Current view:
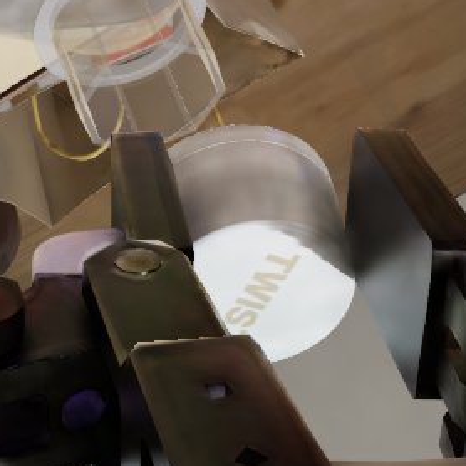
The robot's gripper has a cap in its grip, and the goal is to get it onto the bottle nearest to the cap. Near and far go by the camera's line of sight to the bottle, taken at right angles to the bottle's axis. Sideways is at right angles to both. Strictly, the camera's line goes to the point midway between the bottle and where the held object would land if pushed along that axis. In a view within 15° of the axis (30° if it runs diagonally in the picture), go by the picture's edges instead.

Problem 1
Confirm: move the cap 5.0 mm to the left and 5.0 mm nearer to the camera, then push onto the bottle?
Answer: Not yet. Swing the cap's rear end 6° to the right and 15° further from the camera, pivoting on its leading end. Then make that move, and push it straight on.
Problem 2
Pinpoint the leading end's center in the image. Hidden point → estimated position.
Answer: [231, 204]
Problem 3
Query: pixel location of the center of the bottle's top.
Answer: [152, 98]
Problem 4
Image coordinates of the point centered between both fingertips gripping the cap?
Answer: [250, 193]
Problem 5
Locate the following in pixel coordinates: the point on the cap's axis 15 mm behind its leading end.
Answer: [247, 267]
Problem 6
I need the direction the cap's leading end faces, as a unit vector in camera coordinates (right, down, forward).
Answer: [-0.04, -0.57, 0.82]
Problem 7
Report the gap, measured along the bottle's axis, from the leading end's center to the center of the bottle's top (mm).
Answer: 23.1 mm
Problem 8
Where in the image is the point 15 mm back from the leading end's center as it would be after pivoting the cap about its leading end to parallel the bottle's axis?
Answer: [263, 278]
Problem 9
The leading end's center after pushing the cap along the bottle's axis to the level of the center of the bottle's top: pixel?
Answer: [186, 104]
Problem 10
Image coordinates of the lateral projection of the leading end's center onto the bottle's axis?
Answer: [194, 199]
